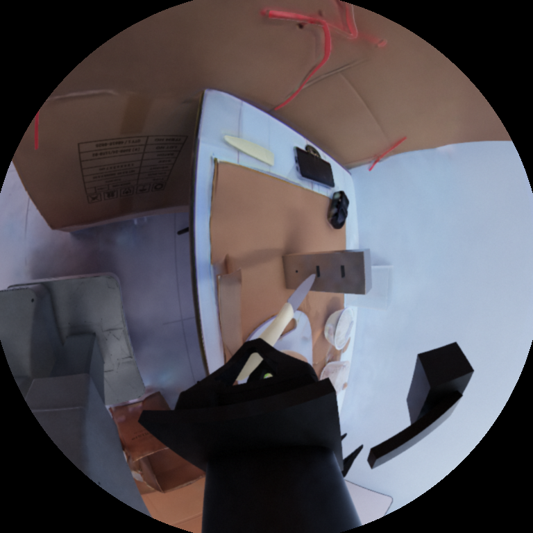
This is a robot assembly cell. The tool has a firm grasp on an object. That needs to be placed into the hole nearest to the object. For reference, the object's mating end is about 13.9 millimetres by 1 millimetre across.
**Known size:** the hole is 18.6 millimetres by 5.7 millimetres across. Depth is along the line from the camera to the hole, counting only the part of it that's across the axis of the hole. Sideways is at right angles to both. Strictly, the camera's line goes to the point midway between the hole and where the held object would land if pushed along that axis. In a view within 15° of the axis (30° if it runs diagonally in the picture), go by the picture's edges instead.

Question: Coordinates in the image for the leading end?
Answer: [315, 274]

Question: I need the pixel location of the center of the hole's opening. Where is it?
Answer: [318, 271]

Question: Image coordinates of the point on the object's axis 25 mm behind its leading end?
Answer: [310, 281]

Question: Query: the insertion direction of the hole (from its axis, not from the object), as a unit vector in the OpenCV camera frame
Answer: [0.71, -0.19, 0.68]

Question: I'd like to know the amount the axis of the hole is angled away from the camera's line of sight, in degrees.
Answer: 33°

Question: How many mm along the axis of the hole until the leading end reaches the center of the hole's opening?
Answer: Unclear at this size: probably 0 to 19 mm. A closer look would help.

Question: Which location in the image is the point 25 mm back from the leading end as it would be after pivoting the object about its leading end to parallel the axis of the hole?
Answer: [306, 278]

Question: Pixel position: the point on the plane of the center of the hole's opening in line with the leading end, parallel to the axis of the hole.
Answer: [316, 273]

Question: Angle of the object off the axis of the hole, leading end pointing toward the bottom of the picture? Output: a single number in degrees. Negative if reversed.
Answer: -14

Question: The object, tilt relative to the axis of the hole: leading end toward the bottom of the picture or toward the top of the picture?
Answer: up

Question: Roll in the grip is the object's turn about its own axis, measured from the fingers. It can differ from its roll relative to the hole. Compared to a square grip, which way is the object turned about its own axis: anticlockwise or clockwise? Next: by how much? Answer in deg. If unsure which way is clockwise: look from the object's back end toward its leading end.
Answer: Unclear from this view: somewhere between 25° clockwise and 7° anticlockwise. A closer look or another angle would help.

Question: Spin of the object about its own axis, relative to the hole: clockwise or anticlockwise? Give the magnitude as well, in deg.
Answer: Hard to tell from this view: somewhere between 11° clockwise and 21° anticlockwise. A closer look or another angle would help.

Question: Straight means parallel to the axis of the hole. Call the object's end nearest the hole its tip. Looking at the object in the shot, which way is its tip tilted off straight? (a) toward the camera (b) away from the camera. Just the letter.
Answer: b

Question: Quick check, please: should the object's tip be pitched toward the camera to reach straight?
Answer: Yes
